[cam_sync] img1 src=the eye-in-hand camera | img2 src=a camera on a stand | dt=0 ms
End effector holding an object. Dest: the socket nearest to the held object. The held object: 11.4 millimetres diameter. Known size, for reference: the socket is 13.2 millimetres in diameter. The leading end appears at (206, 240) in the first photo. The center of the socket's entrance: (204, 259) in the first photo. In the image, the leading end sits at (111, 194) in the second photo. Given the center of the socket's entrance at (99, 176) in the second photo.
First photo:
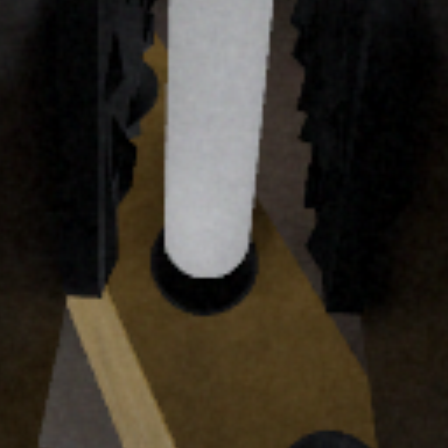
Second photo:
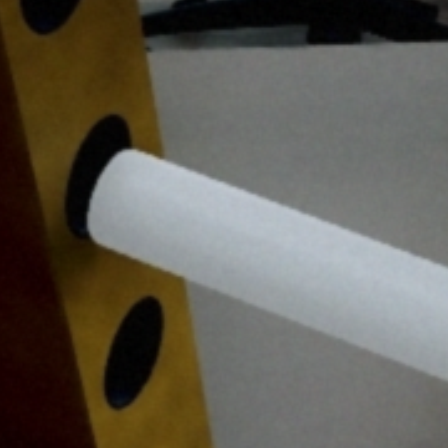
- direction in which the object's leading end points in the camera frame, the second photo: [-0.90, -0.32, 0.30]
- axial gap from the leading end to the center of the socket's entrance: 1.9 mm
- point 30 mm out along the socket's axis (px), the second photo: (338, 249)
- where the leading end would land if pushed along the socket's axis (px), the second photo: (96, 190)
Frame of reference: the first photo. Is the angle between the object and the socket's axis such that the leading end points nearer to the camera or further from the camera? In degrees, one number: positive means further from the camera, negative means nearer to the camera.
-4
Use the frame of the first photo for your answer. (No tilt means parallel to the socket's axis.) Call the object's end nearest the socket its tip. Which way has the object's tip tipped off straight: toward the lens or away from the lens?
Toward the lens, by 4°.
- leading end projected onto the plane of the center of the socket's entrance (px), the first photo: (205, 248)
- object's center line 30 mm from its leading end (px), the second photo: (347, 285)
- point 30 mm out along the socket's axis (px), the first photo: (213, 124)
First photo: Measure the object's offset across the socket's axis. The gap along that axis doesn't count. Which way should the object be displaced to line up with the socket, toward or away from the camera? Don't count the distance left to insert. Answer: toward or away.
toward
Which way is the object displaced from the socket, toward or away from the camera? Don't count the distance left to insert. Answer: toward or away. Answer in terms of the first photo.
away
